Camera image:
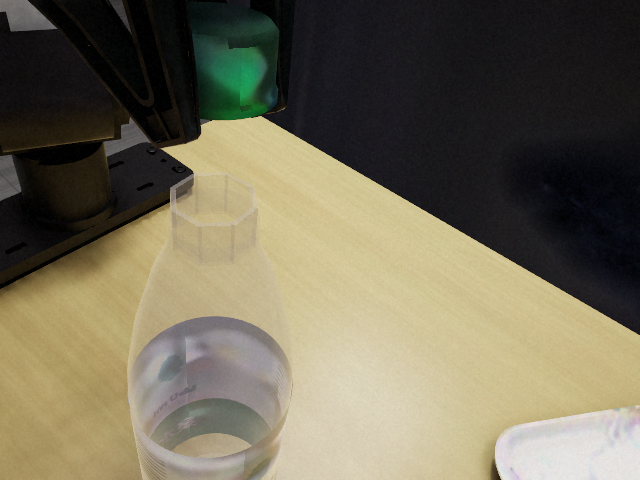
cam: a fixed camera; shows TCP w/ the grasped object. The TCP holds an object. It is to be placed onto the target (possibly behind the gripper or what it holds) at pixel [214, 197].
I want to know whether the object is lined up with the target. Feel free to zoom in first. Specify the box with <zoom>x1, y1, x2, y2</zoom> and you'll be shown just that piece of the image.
<zoom>0, 0, 380, 380</zoom>
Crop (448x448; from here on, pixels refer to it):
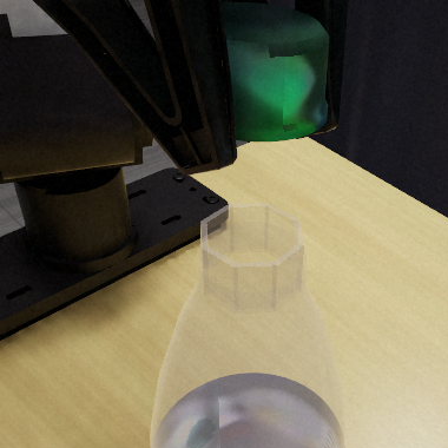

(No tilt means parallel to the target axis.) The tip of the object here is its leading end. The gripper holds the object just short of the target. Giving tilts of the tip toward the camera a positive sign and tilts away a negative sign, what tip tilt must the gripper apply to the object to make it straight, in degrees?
-5.6°

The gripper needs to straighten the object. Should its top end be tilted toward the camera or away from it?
toward

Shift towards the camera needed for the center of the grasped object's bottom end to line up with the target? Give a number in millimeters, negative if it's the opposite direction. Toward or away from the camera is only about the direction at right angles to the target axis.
10.1

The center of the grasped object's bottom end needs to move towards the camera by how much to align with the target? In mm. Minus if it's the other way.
10.1

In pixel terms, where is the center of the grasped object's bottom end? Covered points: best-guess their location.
(254, 109)

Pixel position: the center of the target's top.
(252, 233)

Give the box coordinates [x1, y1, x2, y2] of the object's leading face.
[177, 82, 326, 141]

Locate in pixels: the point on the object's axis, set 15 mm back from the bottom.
(254, 39)

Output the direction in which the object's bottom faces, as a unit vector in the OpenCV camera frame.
[-0.12, 0.79, 0.60]

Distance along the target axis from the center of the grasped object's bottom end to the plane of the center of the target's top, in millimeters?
26.5 mm

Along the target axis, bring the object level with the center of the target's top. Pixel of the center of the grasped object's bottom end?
(253, 207)
